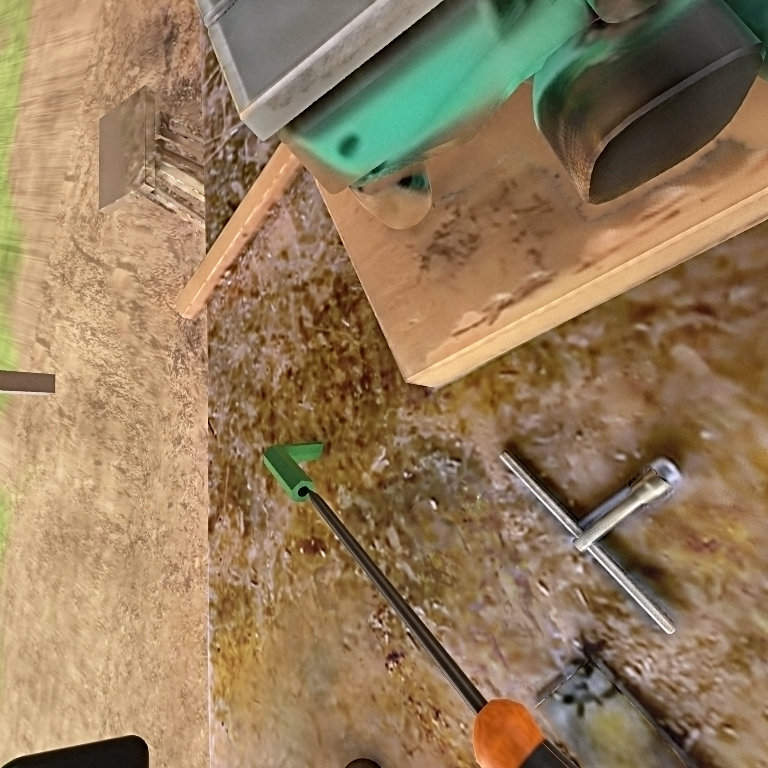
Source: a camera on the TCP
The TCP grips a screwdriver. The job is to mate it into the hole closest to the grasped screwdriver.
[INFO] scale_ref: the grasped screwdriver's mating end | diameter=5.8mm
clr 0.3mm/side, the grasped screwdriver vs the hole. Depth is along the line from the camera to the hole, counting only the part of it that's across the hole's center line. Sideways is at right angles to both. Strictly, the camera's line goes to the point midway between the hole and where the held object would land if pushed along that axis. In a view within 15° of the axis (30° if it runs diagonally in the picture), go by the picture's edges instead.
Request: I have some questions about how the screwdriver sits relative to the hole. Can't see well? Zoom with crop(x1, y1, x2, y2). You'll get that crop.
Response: crop(270, 450, 370, 550)
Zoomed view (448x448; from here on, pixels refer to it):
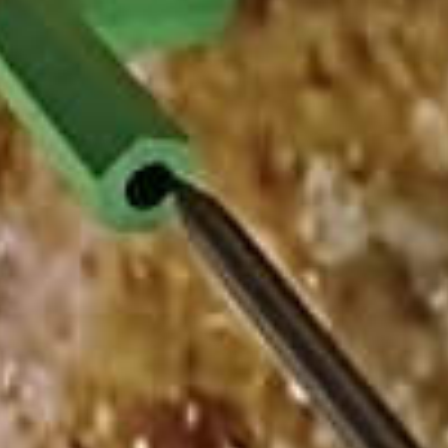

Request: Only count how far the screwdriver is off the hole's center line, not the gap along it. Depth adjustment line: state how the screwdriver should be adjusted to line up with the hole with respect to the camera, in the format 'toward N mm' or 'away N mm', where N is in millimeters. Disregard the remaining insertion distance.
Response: away 1.5 mm

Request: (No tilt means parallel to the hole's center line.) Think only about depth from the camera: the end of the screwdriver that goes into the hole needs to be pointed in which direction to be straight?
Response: Away from the camera

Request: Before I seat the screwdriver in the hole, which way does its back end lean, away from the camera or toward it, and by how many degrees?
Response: Away from the camera, by 8.2 degrees.

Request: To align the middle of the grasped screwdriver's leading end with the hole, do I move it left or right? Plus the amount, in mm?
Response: left, 2.6 mm

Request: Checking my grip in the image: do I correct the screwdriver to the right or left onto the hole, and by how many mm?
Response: Left, 2.6 mm
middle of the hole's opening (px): (149, 186)
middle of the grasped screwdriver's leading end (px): (172, 178)
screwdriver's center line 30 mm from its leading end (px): (299, 340)
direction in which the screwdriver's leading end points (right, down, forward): [-0.59, -0.41, 0.70]
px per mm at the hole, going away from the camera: 6.4
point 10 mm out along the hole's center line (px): (184, 228)
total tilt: 8.3 degrees
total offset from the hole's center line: 3.0 mm
